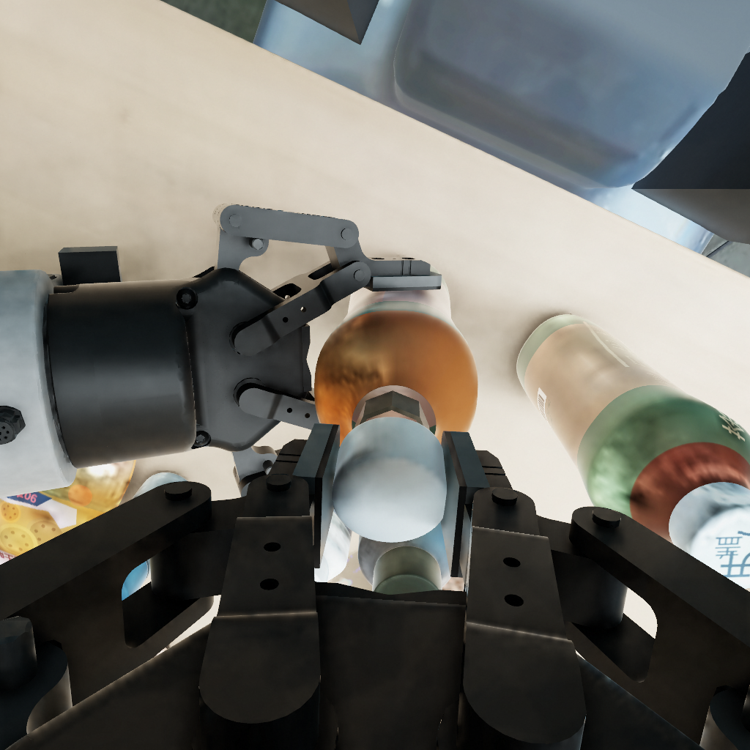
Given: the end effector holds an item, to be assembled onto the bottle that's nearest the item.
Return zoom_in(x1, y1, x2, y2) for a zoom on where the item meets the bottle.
zoom_in(320, 350, 520, 550)
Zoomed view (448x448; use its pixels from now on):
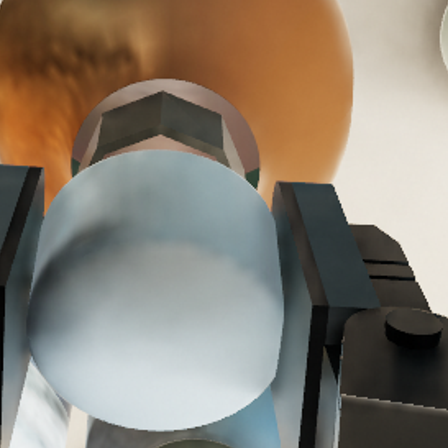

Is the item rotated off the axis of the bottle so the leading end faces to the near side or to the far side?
Near side

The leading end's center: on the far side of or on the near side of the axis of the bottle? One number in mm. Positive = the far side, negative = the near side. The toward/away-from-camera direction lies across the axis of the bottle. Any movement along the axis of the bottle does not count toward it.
-3.5

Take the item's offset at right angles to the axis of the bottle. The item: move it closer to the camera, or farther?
Farther

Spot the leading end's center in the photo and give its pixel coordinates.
[159, 244]

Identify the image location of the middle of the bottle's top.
[159, 206]

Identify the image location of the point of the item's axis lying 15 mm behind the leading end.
[156, 328]

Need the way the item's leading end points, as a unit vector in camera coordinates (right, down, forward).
[0.04, -0.50, 0.86]

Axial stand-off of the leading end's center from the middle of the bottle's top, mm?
18.6 mm

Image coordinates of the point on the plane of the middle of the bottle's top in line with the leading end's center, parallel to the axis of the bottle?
[162, 183]

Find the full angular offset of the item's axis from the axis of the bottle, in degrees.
12°
